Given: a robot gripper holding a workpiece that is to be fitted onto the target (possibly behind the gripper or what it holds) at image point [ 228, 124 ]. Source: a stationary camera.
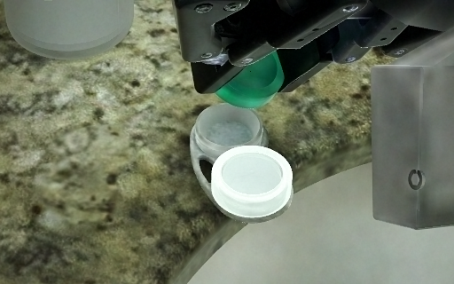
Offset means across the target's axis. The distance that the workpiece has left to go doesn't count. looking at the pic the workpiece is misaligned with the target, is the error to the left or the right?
to the right
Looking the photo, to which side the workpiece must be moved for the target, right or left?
Left
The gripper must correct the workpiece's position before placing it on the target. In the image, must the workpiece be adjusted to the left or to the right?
To the left
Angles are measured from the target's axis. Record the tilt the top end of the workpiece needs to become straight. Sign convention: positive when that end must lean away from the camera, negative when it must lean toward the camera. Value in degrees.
15°
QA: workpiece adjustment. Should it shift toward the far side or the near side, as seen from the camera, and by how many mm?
Near side, 2.5 mm
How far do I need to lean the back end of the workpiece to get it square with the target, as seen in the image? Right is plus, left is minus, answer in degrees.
-21°
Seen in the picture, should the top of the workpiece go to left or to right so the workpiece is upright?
left
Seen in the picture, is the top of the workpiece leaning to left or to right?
right
